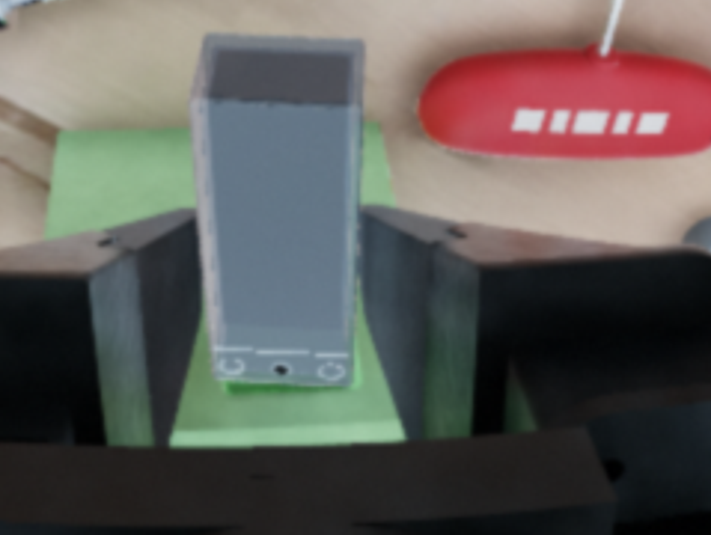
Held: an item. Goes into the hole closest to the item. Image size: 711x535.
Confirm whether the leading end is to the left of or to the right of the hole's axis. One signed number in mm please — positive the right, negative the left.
-1

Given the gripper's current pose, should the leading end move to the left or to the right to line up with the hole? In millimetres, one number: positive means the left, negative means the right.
-1

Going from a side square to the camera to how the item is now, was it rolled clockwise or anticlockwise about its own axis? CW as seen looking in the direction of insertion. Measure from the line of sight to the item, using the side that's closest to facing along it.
clockwise

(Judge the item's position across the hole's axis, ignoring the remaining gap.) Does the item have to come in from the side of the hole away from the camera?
No

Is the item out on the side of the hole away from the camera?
No

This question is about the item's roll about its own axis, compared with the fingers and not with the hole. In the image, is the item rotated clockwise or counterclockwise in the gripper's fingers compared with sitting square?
clockwise

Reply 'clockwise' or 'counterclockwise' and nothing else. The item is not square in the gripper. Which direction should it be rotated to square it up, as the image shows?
counterclockwise

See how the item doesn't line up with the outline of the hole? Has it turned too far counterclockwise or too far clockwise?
clockwise

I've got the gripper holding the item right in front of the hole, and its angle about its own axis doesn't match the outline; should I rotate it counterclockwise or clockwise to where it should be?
Rotate it 8° counterclockwise.

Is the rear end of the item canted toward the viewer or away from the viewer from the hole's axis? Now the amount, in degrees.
0°

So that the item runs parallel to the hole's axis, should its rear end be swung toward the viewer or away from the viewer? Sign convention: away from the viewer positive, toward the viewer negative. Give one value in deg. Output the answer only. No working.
0
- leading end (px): [285, 349]
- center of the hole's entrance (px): [289, 353]
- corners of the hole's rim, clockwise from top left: [219, 319], [352, 313], [363, 387], [222, 394]
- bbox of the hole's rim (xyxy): [219, 313, 363, 394]
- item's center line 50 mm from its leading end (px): [281, 140]
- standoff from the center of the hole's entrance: 11 mm
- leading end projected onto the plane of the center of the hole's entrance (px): [285, 384]
